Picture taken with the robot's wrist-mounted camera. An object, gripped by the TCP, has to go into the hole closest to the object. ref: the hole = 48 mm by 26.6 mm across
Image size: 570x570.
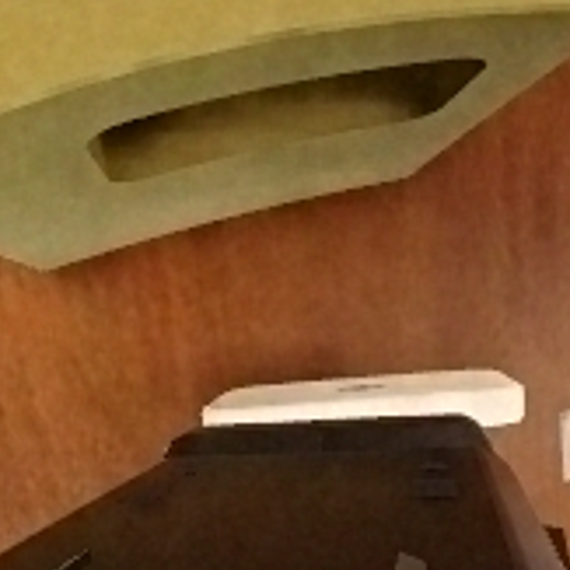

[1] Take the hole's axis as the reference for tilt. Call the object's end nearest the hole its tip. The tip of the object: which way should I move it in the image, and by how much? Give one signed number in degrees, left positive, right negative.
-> 10°
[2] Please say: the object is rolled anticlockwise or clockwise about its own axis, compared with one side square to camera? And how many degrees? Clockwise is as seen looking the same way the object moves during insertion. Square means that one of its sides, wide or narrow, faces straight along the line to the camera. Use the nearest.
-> 0°
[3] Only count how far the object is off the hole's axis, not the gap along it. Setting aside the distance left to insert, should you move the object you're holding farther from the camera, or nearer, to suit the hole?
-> Nearer
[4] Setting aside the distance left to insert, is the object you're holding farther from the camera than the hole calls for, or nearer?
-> Farther
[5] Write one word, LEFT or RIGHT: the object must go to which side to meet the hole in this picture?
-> LEFT
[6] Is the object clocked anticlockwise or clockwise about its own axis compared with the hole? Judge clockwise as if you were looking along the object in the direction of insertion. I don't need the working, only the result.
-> anticlockwise
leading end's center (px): (361, 386)
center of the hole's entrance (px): (286, 118)
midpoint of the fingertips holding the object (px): (378, 563)
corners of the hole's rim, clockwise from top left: (77, 136), (500, 54), (432, 117), (114, 187)
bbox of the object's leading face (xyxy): [193, 367, 531, 413]
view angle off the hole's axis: 74°
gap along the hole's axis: 38.1 mm
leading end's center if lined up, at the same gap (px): (359, 408)
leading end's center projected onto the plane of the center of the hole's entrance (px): (301, 150)
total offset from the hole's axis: 20.3 mm
